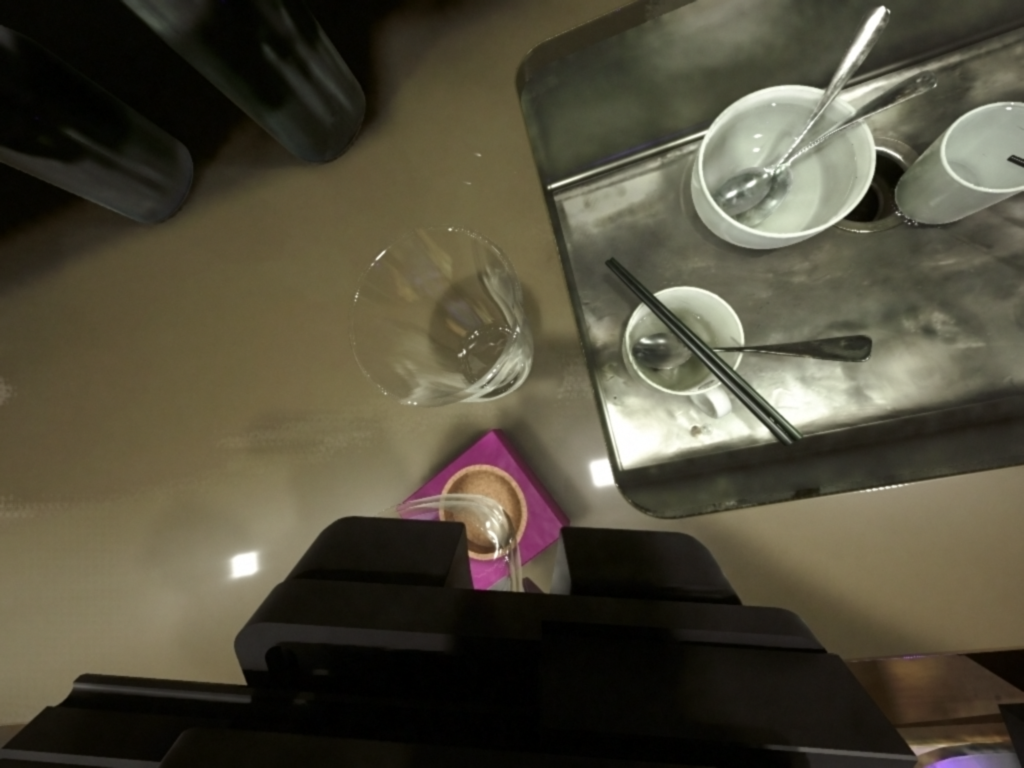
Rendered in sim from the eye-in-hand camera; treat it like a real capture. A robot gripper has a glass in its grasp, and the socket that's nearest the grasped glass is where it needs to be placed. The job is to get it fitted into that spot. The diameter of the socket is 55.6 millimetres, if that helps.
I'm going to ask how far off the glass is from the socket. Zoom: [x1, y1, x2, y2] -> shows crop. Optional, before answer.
[370, 390, 560, 580]
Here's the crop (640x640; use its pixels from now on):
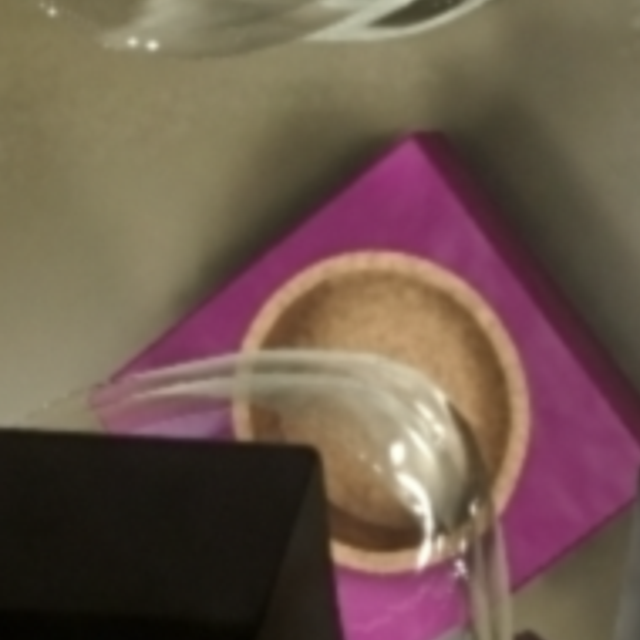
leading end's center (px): (358, 480)
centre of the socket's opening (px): (376, 408)
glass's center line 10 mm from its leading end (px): (342, 502)
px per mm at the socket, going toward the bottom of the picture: 5.1
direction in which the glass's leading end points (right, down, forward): [0.16, 0.06, 0.98]
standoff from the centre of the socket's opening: 30.8 mm
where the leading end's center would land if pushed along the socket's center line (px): (407, 433)
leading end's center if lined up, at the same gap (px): (323, 452)
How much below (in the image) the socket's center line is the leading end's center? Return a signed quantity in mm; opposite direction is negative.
4.4
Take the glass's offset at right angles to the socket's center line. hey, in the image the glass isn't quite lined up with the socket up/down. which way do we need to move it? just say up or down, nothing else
up
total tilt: 4 degrees
